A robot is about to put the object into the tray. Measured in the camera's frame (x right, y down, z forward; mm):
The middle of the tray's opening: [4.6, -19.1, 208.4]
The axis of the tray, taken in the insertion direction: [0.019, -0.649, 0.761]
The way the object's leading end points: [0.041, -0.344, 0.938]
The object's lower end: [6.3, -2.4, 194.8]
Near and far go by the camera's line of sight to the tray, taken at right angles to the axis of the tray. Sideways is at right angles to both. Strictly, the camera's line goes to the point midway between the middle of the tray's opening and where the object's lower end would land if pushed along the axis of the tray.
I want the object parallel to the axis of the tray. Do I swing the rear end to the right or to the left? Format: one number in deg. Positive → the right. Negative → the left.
1
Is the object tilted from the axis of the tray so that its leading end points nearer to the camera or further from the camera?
Further
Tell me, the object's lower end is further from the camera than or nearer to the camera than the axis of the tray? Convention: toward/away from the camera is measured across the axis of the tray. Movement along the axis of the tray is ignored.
Further
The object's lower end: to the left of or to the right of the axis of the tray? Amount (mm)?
Right, 2.0 mm
